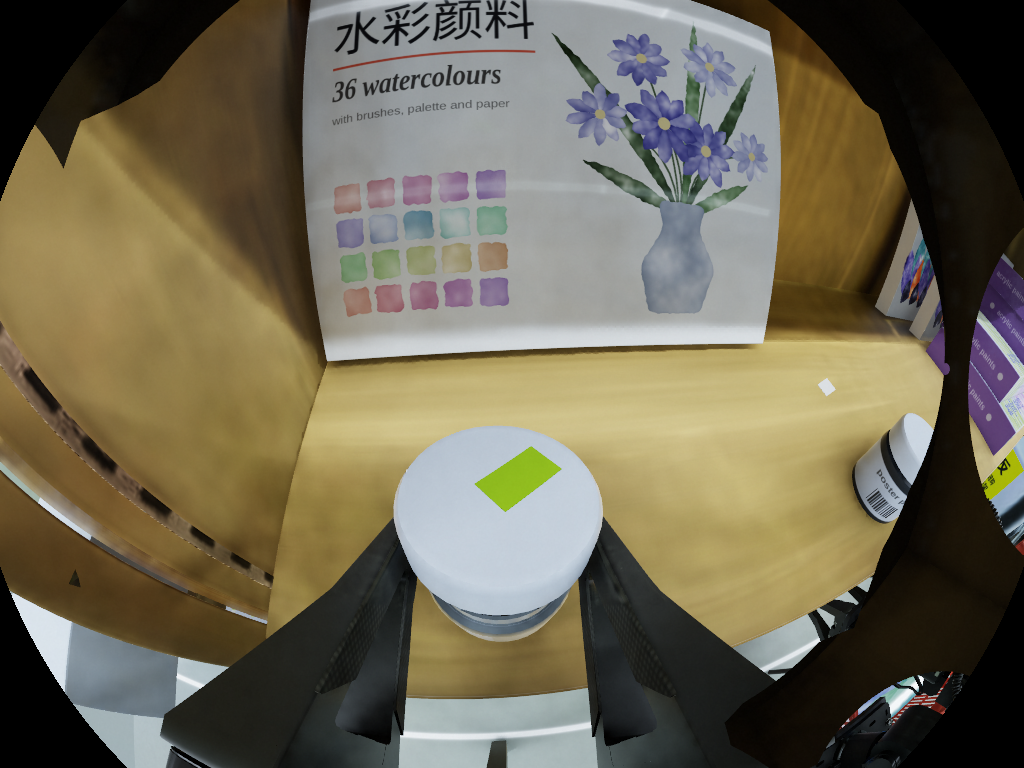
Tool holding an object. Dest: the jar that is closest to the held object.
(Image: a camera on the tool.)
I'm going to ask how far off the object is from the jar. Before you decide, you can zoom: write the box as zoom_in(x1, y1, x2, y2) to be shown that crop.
zoom_in(360, 400, 660, 700)
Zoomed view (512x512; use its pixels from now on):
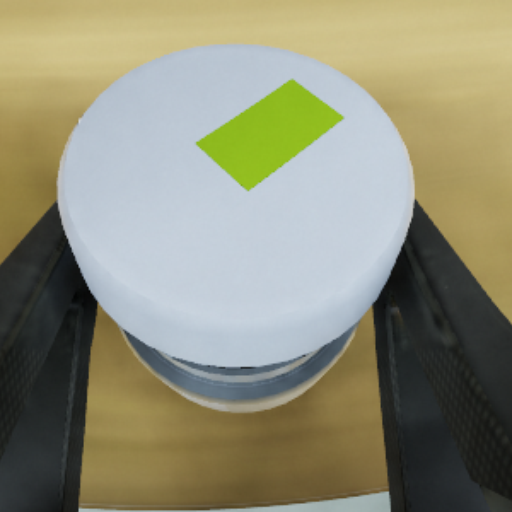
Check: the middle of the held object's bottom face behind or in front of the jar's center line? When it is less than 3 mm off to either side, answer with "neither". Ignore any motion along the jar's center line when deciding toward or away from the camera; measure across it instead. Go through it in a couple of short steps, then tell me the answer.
Leading end at (235, 217), jar at (236, 256)
Gap along the axis ≈ 17.0 mm
Pushed straight on, it lands at (237, 252)
Its miss has a component of 4.0 px away from the viewer
Scale that way ≈ 5.57 px/mm
Offset = 4.0 / 5.57 = 0.7 mm
So: neither
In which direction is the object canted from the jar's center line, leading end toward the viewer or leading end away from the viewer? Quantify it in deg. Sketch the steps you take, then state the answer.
If it were straight, the object would be seen about 21° from end-on
It's seen about 32° from end-on
Its top leans 32 - 21 = 11° away from the viewer, so its leading end points toward the viewer
So: toward, 11 degrees
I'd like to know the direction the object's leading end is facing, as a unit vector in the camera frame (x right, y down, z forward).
[-0.03, 0.81, 0.59]
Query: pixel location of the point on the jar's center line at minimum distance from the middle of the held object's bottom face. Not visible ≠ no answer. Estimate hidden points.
(234, 222)
